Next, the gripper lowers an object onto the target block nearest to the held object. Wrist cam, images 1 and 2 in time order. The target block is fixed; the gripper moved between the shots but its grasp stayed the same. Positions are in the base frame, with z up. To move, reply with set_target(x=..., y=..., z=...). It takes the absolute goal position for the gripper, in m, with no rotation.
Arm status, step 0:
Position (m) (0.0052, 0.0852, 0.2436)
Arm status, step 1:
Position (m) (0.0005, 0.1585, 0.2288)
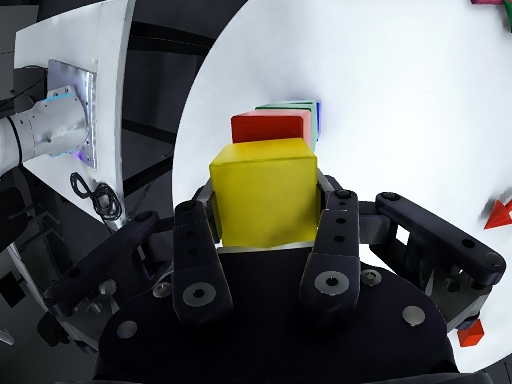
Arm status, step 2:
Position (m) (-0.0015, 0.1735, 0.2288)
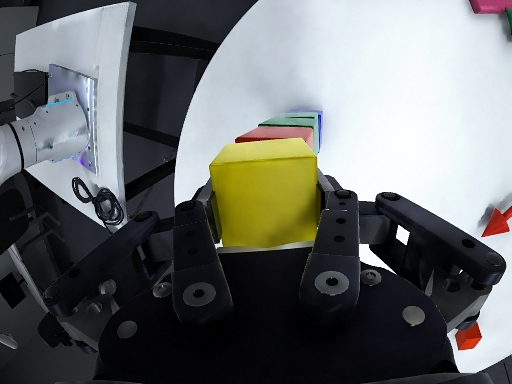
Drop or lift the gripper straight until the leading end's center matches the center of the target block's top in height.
set_target(x=-0.0015, y=0.1735, z=0.2197)
